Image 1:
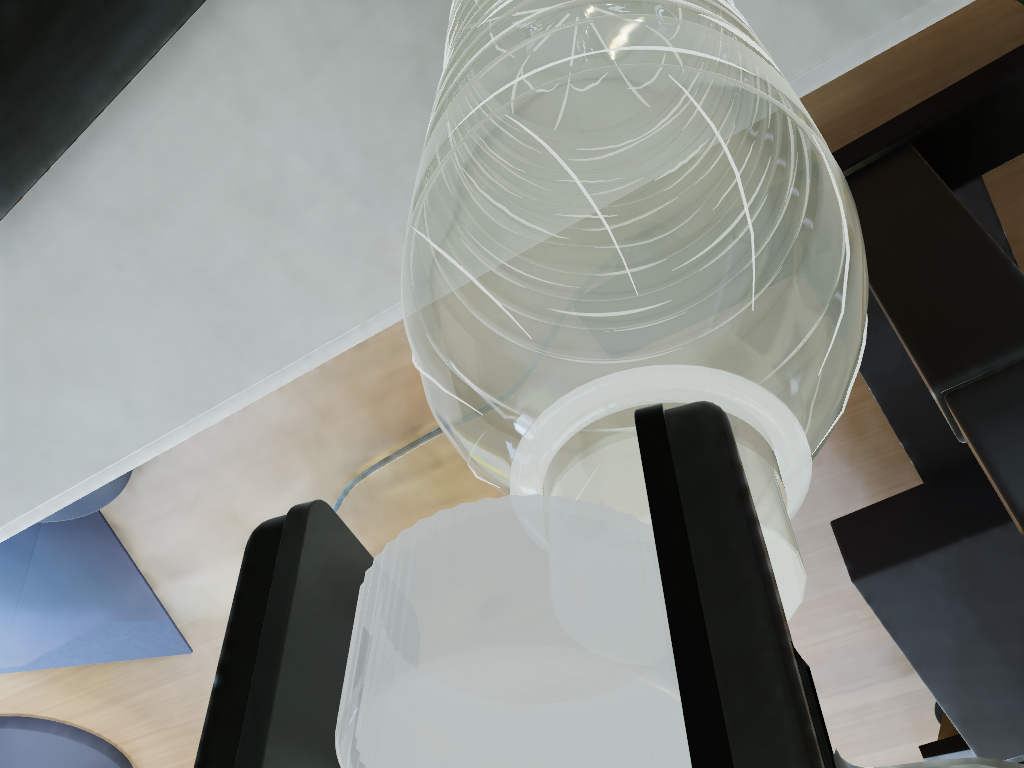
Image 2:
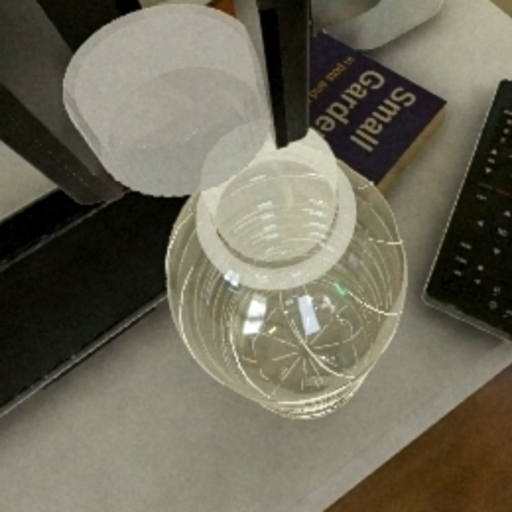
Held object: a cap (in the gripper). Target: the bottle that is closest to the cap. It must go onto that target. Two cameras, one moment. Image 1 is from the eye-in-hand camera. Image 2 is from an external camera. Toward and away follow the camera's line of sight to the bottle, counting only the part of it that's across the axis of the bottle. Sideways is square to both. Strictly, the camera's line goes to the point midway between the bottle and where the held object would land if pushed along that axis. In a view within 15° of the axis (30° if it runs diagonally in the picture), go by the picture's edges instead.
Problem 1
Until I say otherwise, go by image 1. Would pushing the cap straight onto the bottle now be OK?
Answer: Not yet. Tilt the cap's rear end 2.3 degrees away from the camera, pivoting on its leading end. Move the cap 13.0 mm right and 7.8 mm away from the camera. Then slide it straight on.
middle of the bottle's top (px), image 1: (676, 596)
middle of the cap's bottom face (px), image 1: (531, 617)
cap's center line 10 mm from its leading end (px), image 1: (531, 725)
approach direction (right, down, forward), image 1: [0.01, -0.64, 0.77]
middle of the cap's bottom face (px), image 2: (185, 121)
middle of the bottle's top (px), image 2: (269, 173)
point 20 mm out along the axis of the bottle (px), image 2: (254, 102)
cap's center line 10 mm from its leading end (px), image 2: (168, 80)
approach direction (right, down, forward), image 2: [0.02, 0.52, 0.85]
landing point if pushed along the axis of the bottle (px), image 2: (195, 143)
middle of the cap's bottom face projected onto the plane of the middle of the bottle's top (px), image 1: (531, 553)
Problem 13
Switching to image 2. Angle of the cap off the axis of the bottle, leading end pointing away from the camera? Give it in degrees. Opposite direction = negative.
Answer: -2.4
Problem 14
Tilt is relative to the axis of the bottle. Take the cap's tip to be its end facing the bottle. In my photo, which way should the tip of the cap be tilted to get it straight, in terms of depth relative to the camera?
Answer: Away from the camera
